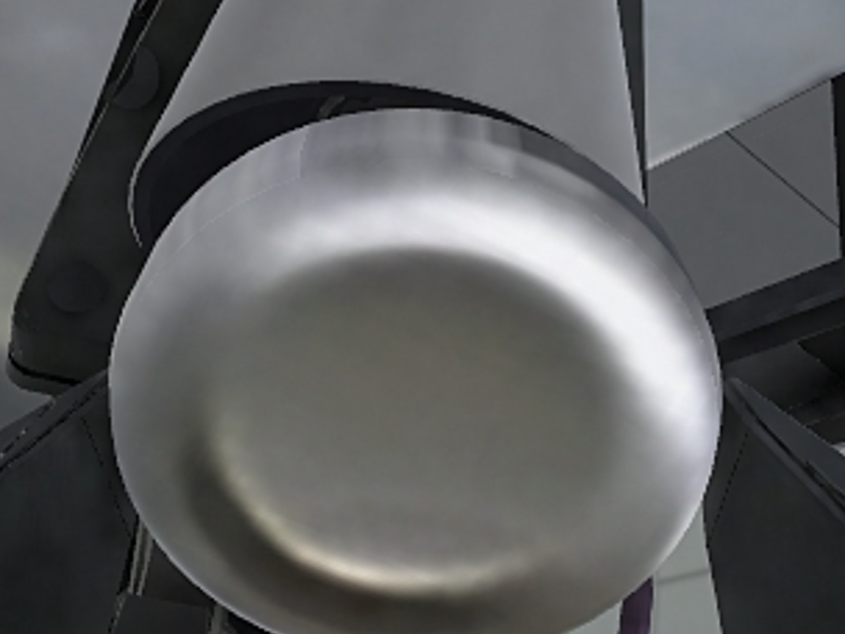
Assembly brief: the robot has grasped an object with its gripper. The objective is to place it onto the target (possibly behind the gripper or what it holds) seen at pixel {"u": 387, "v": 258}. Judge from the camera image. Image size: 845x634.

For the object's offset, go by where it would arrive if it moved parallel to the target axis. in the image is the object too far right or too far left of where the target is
too far right
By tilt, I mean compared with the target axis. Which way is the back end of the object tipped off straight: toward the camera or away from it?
The back end is tipped toward the camera.
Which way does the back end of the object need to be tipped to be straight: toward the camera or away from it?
The back end needs to be tipped away from the camera.
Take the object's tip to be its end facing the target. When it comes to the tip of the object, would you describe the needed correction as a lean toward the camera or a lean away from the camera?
Toward
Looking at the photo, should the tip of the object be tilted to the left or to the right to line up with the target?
To the right.
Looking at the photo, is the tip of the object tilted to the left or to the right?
To the left.
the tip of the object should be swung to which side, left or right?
right
